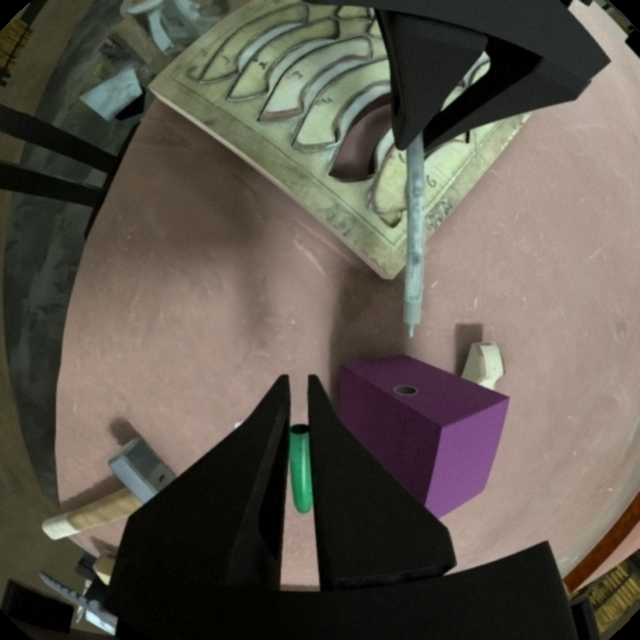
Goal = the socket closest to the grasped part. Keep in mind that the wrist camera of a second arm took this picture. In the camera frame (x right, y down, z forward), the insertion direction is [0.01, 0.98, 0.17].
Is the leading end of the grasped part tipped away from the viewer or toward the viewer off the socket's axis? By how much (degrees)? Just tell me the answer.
away, 6 degrees

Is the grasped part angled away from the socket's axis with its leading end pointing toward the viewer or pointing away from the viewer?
away

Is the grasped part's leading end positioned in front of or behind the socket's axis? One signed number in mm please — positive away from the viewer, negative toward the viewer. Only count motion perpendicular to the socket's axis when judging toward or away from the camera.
0.1

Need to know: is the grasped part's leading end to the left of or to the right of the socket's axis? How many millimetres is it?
right, 0.2 mm
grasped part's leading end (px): [410, 337]
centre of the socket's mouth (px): [405, 390]
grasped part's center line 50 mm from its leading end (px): [416, 221]
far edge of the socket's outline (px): [406, 386]
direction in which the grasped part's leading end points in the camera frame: [0.01, 0.96, 0.28]
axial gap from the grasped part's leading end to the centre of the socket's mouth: 25.3 mm
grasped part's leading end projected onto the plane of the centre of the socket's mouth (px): [406, 390]
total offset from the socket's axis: 0.2 mm
